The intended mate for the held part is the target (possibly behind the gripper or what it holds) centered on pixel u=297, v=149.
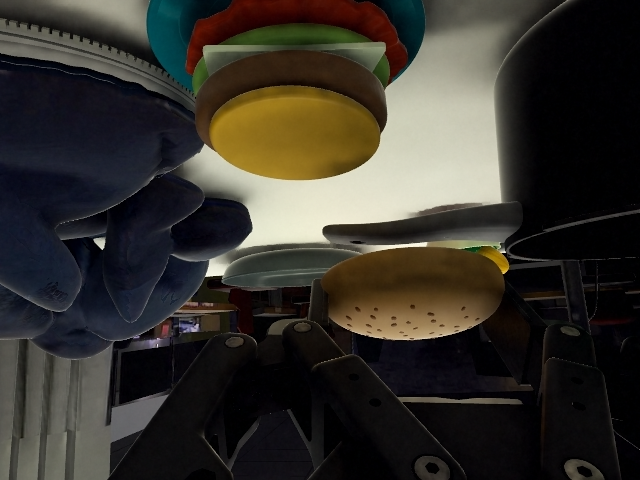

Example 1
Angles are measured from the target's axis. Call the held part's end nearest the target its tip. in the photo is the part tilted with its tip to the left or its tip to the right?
right
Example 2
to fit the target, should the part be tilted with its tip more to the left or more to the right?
left
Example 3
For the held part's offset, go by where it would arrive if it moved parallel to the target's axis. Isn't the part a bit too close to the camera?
No
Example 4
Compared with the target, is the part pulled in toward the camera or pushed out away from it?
Pushed out
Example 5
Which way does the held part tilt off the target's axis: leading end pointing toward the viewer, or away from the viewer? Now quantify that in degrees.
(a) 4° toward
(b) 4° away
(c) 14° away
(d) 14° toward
c
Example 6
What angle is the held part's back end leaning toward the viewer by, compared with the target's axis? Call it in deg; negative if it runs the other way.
14
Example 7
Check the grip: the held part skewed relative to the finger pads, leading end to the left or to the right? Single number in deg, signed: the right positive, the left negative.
-1
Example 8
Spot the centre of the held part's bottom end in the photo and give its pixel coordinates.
(407, 280)
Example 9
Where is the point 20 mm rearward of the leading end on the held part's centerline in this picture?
(411, 332)
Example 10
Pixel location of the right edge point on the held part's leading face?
(497, 277)
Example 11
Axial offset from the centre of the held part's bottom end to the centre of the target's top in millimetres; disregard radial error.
48 mm
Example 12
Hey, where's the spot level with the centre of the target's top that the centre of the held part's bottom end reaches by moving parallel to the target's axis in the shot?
(396, 162)
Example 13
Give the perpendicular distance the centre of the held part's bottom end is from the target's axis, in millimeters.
43 mm
